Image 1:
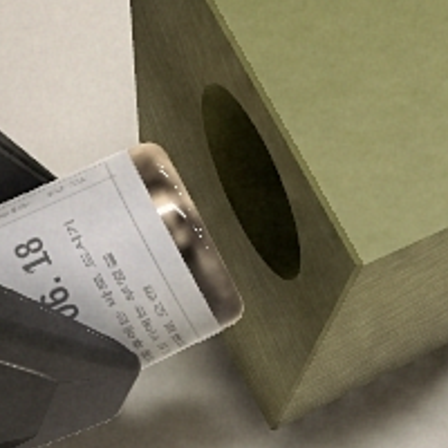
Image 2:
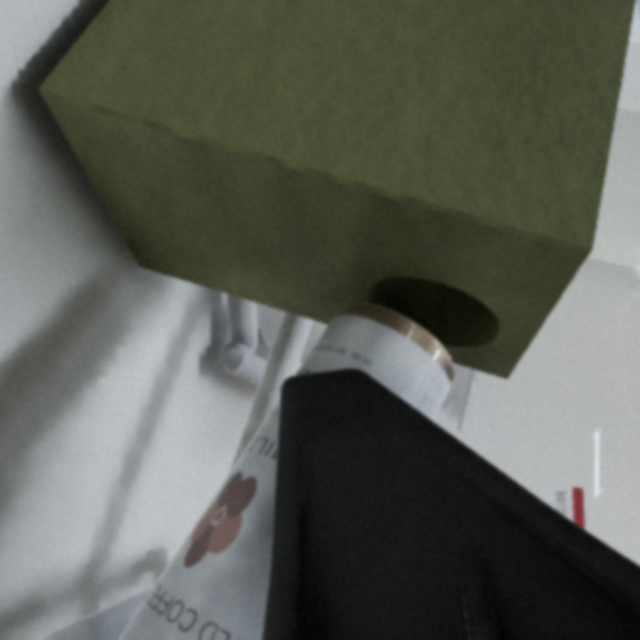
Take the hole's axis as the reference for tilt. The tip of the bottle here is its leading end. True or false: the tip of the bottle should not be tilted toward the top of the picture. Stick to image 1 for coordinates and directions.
True

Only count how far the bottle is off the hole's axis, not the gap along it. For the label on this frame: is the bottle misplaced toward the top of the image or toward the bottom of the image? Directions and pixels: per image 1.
Bottom

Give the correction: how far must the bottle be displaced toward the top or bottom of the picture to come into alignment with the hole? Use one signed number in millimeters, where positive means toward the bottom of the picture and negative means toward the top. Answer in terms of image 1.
-2.7 mm

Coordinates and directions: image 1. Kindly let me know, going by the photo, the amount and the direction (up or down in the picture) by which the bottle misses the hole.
Down, 2.7 mm

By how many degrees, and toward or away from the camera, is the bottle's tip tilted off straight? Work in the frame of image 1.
11 degrees, toward the camera.

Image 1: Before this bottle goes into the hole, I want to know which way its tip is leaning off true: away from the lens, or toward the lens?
Toward the lens

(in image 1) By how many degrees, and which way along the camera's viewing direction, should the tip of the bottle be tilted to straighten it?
11° away from the camera

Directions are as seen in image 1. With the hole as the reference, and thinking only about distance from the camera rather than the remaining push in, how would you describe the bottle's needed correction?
Closer to the camera
